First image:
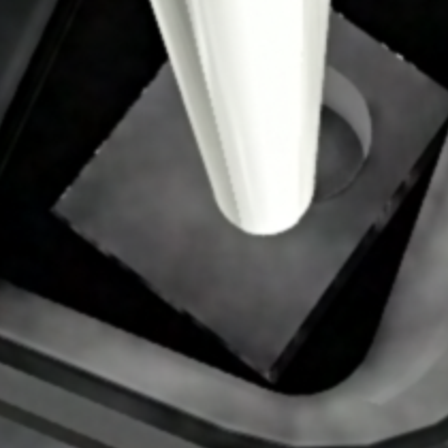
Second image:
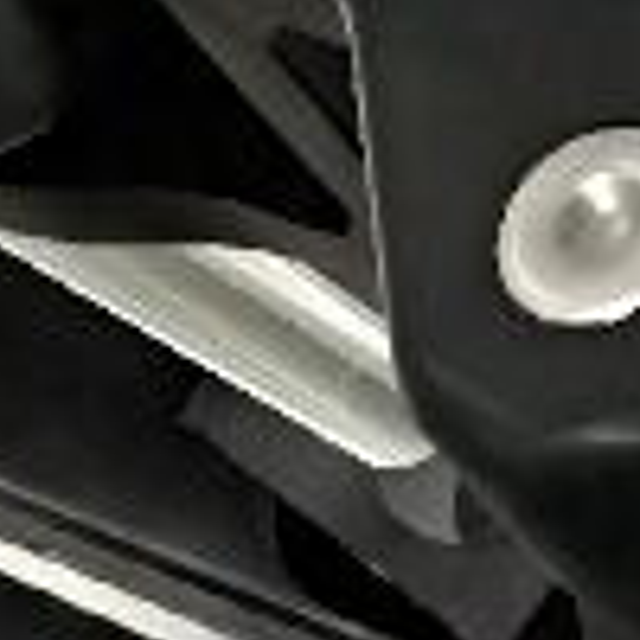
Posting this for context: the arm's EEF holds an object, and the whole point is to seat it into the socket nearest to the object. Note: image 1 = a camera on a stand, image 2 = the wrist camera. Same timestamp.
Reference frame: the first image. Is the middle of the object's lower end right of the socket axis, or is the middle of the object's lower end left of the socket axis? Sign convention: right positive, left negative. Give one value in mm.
-3.8
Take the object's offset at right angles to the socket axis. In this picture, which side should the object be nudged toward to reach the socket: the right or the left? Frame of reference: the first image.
It should be nudged toward the right.
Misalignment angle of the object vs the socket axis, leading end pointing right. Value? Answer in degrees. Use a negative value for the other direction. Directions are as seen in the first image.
-0.9
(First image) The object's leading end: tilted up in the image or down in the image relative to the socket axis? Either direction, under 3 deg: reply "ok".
ok
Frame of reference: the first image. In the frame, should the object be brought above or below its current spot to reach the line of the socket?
Above
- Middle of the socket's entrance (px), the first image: (302, 130)
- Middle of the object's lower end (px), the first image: (263, 182)
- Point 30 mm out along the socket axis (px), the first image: (299, 61)
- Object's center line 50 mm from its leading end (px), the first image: (250, 64)
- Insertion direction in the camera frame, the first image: [0.01, 0.33, 0.94]
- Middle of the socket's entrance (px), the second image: (461, 452)
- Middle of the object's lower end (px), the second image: (396, 404)
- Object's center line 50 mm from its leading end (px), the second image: (166, 257)
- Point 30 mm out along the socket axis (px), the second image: (332, 365)
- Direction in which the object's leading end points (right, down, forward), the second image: [0.41, 0.35, 0.84]
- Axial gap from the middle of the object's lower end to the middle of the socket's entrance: 0.1 mm
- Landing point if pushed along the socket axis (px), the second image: (397, 404)
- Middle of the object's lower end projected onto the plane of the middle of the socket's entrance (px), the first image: (263, 182)
